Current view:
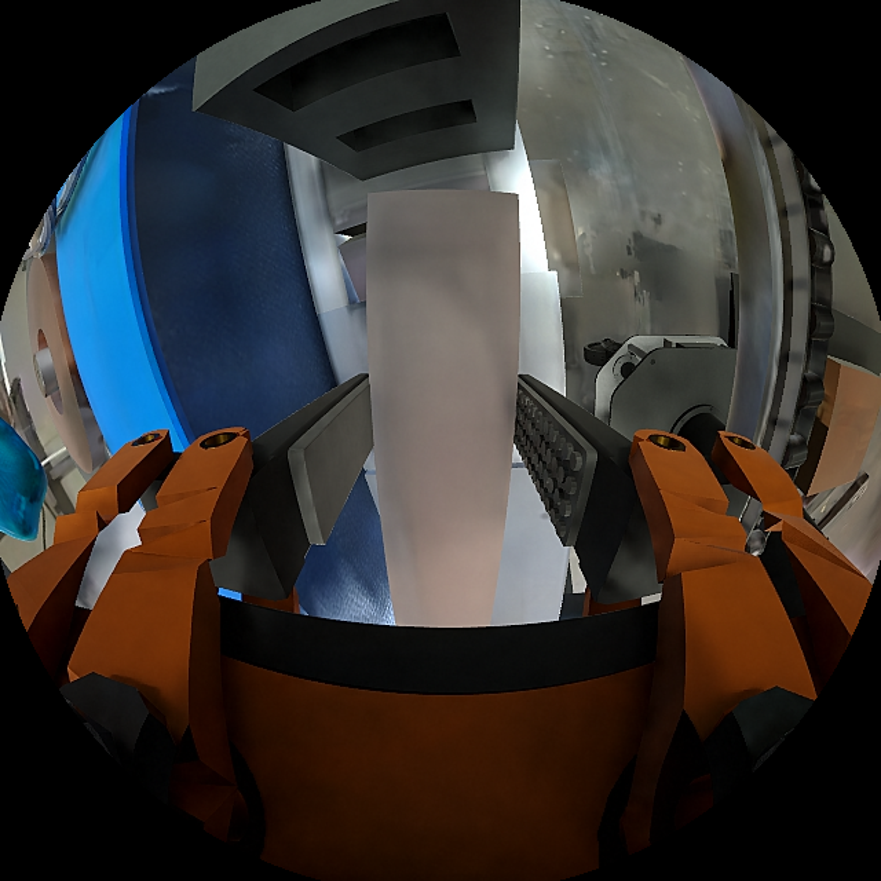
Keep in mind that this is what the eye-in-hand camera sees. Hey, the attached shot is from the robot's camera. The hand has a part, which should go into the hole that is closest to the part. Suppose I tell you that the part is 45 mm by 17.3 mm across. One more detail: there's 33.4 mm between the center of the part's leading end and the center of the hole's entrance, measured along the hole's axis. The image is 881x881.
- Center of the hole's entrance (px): [407, 125]
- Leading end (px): [443, 199]
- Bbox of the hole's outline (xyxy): [335, 99, 477, 152]
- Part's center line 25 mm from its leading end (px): [443, 270]
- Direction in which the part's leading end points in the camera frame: [0.00, -0.94, -0.34]
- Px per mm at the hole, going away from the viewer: 1.3
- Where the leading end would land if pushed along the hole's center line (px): [425, 119]
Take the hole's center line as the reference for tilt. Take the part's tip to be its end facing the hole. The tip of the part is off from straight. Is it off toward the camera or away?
away
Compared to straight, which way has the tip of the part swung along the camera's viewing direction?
Away from the camera
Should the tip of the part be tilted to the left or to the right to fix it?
The tip should be tilted to the left.
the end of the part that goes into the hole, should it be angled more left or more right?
left
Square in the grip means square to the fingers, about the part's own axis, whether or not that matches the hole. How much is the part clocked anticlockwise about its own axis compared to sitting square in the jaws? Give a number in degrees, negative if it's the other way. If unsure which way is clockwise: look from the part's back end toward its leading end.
-1
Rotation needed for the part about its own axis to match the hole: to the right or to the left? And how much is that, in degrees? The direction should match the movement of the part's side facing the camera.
11° left
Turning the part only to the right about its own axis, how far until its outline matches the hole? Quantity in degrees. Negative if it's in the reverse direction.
-11
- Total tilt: 12°
